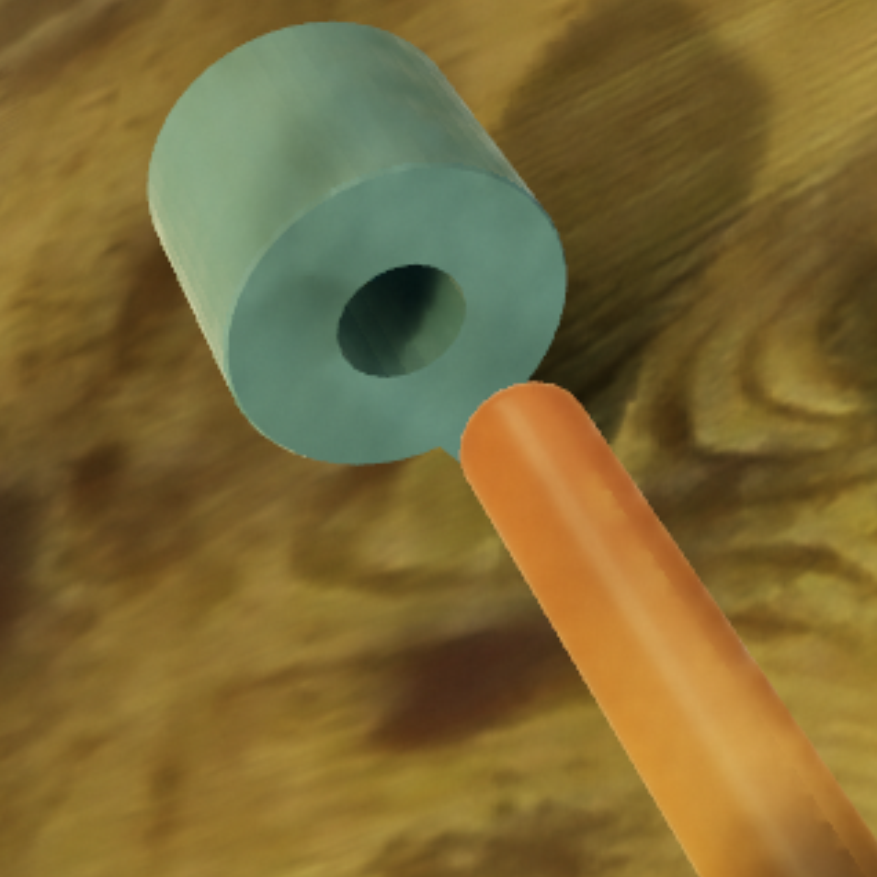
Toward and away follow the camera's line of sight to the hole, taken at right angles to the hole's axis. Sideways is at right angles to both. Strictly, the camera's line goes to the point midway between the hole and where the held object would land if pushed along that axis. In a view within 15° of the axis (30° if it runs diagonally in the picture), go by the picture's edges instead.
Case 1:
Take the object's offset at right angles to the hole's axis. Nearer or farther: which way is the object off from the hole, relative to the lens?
Nearer
